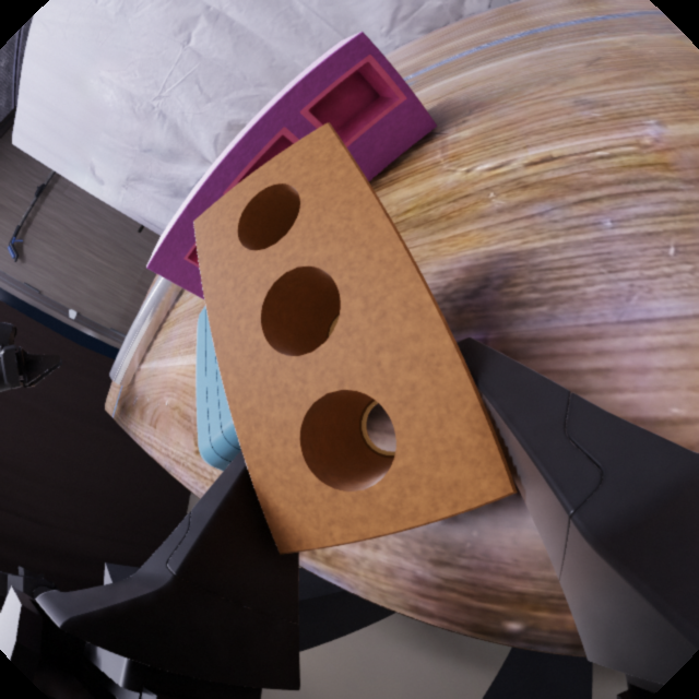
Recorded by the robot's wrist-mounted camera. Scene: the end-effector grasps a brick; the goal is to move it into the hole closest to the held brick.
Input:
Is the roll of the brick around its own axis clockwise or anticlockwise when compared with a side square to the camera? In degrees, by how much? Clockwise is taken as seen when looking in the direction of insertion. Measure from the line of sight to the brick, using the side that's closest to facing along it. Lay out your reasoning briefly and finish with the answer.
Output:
Across its leading end, its midline runs from (227, 240) to (351, 156)
Square to the camera, that would run from (213, 228) to (357, 174)
So it's rolled about 19° anticlockwise
So: 19° anticlockwise
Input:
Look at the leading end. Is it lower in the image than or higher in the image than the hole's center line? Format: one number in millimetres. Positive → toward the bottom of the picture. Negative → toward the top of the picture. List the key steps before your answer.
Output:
Leading end at (284, 198), hole at (274, 178)
Gap along the axis ≈ 118.0 mm
Pushed straight in, it lands at (268, 143)
Its miss has a component of 35.0 px toward the top of the picture
Scale that way ≈ 1.37 px/mm
Offset = 35.0 / 1.37 = 25.5 mm
So: -25.5
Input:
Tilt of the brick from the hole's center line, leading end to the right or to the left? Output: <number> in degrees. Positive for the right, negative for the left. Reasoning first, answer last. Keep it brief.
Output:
Leading end at (284, 198)
50 mm back along its center line: (334, 329)
If it were straight, that would be at (309, 279)
The difference has a component of 24.2 px to the right
At about 4.34 px/mm, that's 24.2 / 4.34 = 5.6 mm
Its tail end leans asin(5.6 / 50) = 6° that way, so its leading end points to the left
So: -6
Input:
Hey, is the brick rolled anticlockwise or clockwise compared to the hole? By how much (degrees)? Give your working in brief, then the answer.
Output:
Across its leading end, its midline runs from (227, 240) to (351, 156)
Matched to the hole, that would run from (234, 244) to (345, 149)
So it's rolled about 9° clockwise
So: 9° clockwise
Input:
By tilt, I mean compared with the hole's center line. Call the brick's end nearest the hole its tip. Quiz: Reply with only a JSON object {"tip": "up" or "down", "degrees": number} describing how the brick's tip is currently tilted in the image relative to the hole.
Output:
{"tip": "up", "degrees": 23}
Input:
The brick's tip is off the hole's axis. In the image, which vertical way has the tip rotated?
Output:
Up
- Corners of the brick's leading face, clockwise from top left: (192, 221), (328, 120), (369, 185), (255, 257)
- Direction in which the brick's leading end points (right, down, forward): [-0.35, -0.89, 0.28]
